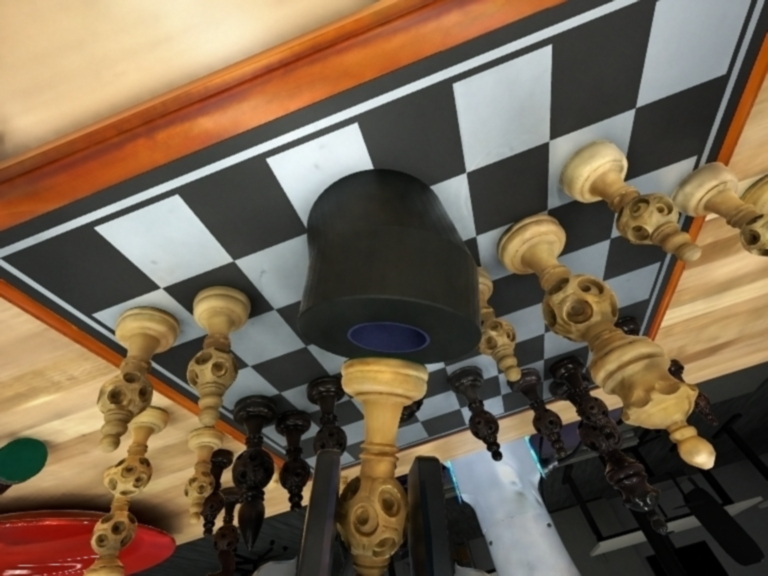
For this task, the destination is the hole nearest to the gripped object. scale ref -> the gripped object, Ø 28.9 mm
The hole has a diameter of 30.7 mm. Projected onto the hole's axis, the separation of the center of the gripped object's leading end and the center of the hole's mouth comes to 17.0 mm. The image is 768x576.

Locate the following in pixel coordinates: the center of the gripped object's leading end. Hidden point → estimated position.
(385, 366)
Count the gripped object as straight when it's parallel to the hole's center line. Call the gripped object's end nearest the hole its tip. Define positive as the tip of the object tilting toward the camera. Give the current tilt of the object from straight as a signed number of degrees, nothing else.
3
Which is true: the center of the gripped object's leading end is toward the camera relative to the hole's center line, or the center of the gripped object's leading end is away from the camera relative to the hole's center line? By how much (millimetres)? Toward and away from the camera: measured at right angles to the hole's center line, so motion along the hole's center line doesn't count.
toward, 18 mm
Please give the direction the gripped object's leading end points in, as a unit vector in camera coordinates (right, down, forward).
[0.07, -0.90, 0.43]
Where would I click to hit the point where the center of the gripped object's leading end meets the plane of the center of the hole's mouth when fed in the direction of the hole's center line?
(388, 320)
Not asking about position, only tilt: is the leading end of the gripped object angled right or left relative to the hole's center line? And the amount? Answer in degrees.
left, 1 degree
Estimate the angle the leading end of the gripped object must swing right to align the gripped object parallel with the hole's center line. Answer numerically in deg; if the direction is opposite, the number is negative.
1
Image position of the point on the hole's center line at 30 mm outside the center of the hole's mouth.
(382, 415)
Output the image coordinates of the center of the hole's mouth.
(388, 338)
